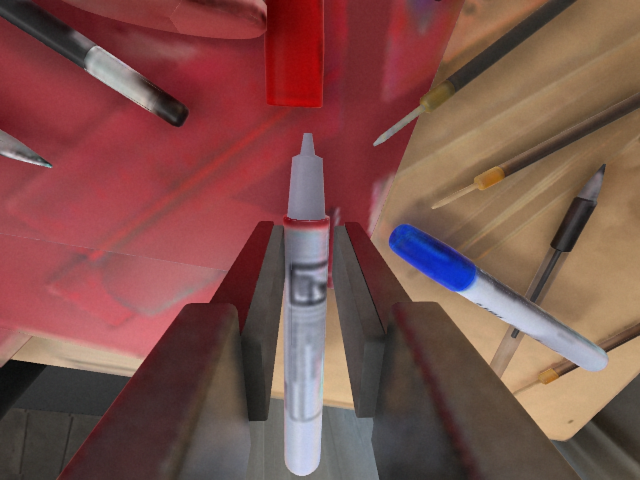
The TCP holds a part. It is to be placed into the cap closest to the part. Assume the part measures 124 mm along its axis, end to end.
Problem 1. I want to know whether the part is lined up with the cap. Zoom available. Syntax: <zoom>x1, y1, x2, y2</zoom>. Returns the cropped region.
<zoom>230, 80, 390, 240</zoom>
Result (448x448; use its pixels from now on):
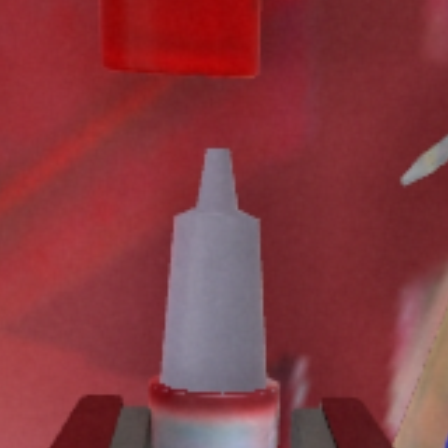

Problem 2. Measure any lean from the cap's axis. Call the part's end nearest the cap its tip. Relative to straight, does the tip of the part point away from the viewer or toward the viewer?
away

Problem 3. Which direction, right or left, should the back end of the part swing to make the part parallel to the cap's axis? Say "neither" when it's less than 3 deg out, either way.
neither

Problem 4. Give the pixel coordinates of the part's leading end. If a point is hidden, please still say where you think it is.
(218, 149)

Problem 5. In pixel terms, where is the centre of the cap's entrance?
(180, 74)

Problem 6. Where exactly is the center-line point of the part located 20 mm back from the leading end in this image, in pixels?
(213, 342)

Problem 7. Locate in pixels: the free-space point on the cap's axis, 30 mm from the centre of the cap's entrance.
(176, 352)

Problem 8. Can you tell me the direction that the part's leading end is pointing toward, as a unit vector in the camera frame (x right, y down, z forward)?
[0.04, -0.96, -0.27]

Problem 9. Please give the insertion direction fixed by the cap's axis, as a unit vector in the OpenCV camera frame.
[0.05, -0.91, -0.42]

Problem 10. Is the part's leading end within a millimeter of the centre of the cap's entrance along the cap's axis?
No

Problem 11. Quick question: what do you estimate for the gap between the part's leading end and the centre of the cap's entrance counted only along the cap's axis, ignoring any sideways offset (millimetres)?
6.8

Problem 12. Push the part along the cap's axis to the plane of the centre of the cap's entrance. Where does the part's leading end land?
(220, 77)
